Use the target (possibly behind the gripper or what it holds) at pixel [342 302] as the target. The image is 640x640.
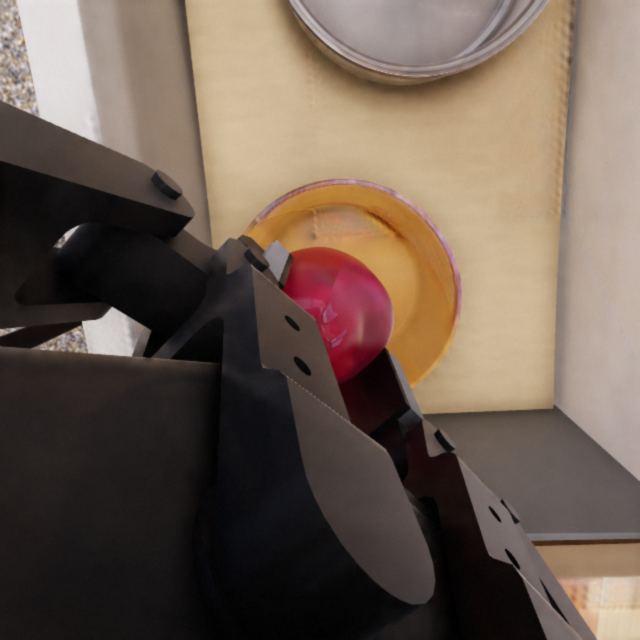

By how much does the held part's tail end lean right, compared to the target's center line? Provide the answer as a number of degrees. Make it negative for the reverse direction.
-5
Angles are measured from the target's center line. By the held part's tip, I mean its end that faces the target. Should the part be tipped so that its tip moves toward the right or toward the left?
Its tip should move toward the left.
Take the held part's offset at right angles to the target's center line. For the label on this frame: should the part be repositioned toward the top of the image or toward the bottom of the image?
Top
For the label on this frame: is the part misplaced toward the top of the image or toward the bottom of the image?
Bottom
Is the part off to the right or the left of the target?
It's off to the left.
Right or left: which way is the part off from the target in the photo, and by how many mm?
Left, 8.0 mm
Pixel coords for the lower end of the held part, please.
(318, 310)
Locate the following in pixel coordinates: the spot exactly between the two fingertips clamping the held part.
(312, 331)
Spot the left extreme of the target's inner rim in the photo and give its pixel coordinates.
(230, 301)
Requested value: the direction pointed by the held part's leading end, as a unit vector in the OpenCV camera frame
[0.13, -0.25, 0.96]
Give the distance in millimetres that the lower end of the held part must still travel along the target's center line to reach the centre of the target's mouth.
Hard to tell from nearly end-on: probably 0 to 14 mm. A look from the side would help.
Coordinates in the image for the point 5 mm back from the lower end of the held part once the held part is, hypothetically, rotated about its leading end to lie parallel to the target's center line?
(317, 314)
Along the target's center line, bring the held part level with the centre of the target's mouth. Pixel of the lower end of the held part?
(319, 304)
